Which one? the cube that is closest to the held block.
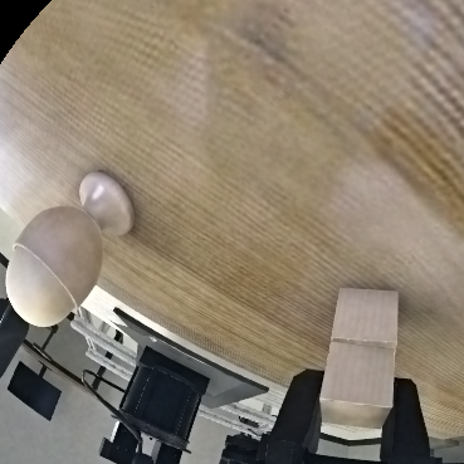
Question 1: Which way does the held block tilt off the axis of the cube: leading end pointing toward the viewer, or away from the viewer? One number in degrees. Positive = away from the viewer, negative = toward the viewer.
5
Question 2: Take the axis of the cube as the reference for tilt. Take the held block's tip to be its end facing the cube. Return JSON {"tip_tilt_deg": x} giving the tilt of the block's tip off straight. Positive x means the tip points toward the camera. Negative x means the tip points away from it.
{"tip_tilt_deg": -5}
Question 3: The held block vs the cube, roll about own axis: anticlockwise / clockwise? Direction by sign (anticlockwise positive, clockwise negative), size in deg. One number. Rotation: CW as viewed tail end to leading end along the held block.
-6
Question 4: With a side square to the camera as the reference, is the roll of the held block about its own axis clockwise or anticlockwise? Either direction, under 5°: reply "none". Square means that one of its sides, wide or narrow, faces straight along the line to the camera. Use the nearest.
none
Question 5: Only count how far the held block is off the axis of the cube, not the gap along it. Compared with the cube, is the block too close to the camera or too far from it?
Too far
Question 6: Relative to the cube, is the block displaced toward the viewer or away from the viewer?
Away from the viewer
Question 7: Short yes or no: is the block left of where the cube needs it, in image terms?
Yes
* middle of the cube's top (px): [364, 355]
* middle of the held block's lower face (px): [360, 360]
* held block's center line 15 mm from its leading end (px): [356, 388]
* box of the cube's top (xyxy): [330, 337, 397, 370]
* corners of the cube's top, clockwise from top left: [330, 337], [397, 342], [392, 370], [336, 366]
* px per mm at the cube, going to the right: 2.1
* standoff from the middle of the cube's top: 2 mm
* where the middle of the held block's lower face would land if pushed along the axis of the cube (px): [360, 357]
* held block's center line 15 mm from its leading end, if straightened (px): [356, 389]
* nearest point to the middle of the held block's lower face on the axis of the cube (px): [363, 359]
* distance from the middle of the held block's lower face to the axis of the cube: 3 mm
